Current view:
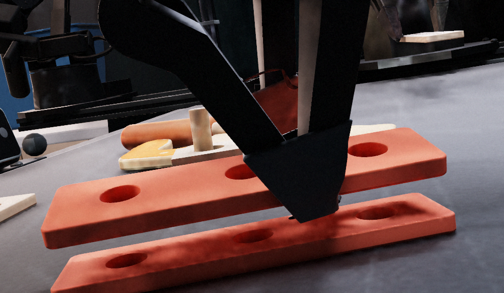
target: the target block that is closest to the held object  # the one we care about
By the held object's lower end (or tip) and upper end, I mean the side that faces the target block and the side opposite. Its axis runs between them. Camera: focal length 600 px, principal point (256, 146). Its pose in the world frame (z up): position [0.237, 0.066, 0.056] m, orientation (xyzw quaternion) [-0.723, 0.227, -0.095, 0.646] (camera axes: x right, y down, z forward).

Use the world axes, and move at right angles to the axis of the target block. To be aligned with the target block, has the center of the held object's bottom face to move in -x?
yes
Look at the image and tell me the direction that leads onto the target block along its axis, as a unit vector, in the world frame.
[0.00, 0.00, -1.00]
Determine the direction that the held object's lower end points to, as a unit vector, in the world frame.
[0.06, 0.18, -0.98]
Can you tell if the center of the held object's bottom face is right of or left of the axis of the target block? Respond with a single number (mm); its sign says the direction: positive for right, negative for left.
+0.4
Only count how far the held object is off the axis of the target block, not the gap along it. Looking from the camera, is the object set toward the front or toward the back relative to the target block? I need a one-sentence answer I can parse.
It is set toward the back.
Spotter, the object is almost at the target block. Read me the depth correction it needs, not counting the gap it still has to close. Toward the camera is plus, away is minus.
+1.7 mm
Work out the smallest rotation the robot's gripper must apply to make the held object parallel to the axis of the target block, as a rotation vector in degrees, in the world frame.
[-11, 4, 0]
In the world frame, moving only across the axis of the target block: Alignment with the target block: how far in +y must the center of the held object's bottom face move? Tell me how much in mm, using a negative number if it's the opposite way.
-1.4
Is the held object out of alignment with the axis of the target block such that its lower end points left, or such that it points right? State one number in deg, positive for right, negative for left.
-1
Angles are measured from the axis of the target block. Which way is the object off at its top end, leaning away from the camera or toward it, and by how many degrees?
Toward the camera, 11°
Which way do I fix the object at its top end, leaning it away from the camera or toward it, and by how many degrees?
Away from the camera, 11°
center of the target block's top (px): (253, 235)
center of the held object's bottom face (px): (247, 191)
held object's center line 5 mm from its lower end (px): (245, 175)
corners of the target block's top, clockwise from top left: (69, 255), (417, 191), (460, 213), (47, 292)
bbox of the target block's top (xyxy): [47, 191, 460, 292]
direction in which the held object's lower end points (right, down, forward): [0.12, 0.93, 0.34]
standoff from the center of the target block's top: 12.8 mm
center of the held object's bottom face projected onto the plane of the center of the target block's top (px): (254, 234)
